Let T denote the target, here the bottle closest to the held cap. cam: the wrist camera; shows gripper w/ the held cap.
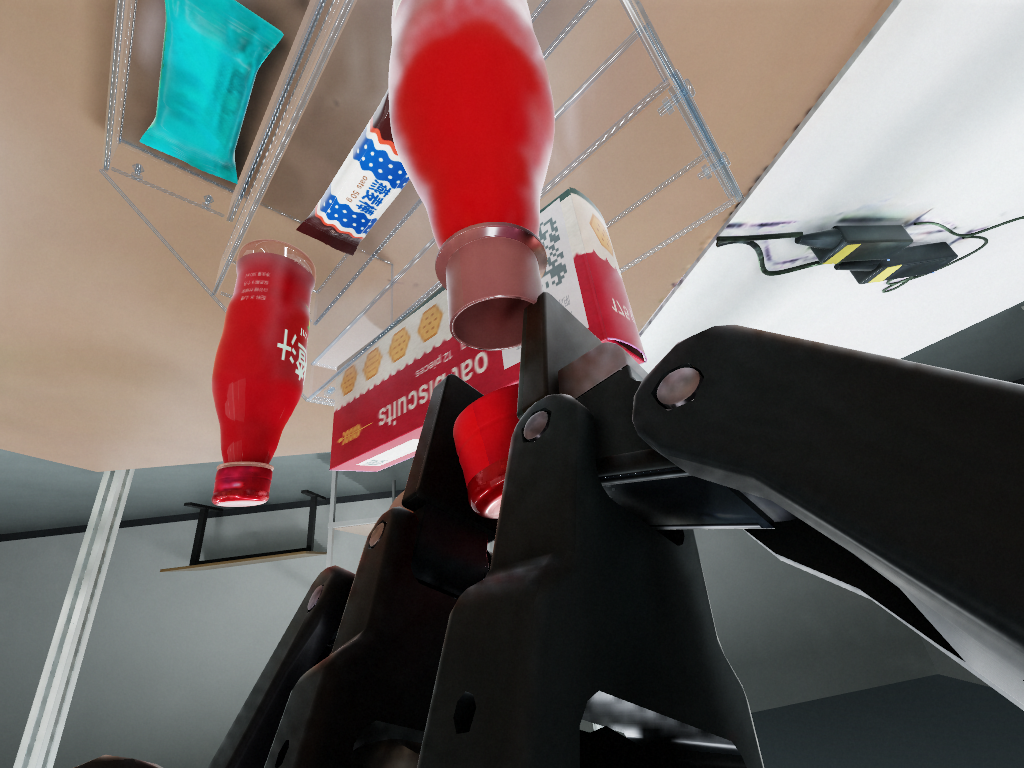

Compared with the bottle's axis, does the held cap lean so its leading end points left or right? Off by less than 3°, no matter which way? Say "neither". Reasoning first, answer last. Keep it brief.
Leading end at [513, 416]
10 mm back along its center line: [526, 456]
If it were straight, that would be at [519, 459]
The difference has a component of 7.7 px right
At about 4.67 px/mm, that's 7.7 / 4.67 = 1.6 mm
Its rear end leans asin(1.6 / 10) = 9° that way, so its leading end points left
Answer: left
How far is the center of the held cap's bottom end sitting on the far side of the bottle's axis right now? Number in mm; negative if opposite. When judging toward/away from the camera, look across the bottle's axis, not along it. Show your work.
Leading end at [513, 416], bottle at [499, 326]
Gap along the axis ≈ 21.4 mm
Pushed straight on, it lands at [502, 335]
Its miss has a component of 8.9 px away from the camera
Scale that way ≈ 2.19 px/mm
Offset = 8.9 / 2.19 = 4.1 mm
Answer: +4.1
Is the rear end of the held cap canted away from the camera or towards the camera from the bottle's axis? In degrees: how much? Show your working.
If it were straight, the held cap would be seen about 71° from end-on
It's seen about 64° from end-on
Its rear end leans 71 - 64 = 7° towards the camera, so its leading end points away from the camera
Answer: towards, 7°
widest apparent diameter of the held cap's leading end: 125 px
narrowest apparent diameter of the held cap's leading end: 55 px
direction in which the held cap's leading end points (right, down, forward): [-0.28, -0.82, 0.50]
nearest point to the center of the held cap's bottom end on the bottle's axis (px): [510, 410]
